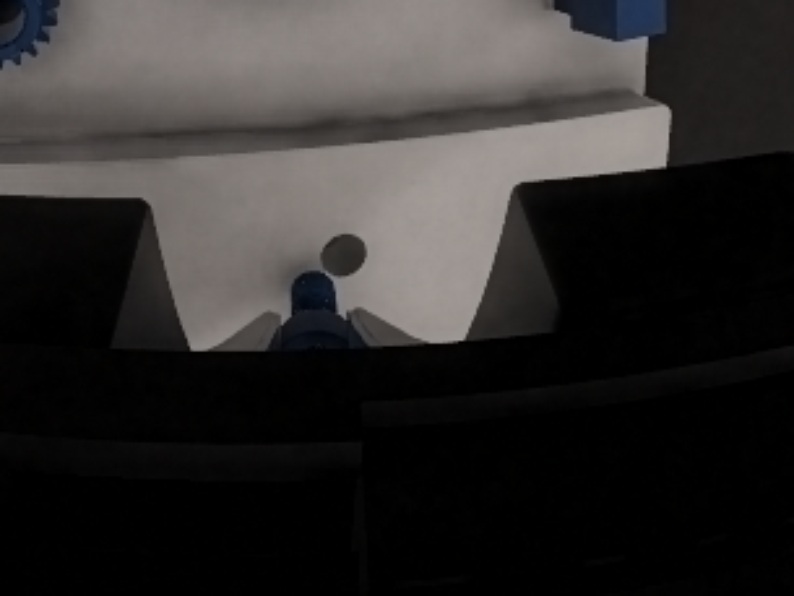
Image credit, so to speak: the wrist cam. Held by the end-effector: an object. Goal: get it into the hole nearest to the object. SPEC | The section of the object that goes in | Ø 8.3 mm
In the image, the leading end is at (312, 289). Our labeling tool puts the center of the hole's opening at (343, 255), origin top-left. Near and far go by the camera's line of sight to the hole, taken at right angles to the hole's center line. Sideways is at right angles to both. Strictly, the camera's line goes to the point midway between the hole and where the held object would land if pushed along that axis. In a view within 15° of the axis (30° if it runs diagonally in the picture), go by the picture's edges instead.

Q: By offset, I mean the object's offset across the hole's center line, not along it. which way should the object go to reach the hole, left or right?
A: right
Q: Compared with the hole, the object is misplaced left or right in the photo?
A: Left
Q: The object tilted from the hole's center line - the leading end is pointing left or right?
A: right
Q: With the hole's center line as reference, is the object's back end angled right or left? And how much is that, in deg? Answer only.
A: 13° left
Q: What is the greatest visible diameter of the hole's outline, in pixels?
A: 47
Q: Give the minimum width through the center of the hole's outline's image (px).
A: 40
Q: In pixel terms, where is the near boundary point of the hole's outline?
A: (331, 239)
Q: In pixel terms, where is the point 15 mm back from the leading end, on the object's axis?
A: (314, 326)
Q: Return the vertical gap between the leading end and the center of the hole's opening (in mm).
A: 3.5
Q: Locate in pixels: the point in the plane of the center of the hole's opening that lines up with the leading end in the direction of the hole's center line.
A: (307, 281)
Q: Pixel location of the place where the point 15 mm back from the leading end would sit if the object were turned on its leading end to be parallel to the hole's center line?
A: (337, 323)
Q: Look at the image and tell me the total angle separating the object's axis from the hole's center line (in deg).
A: 15
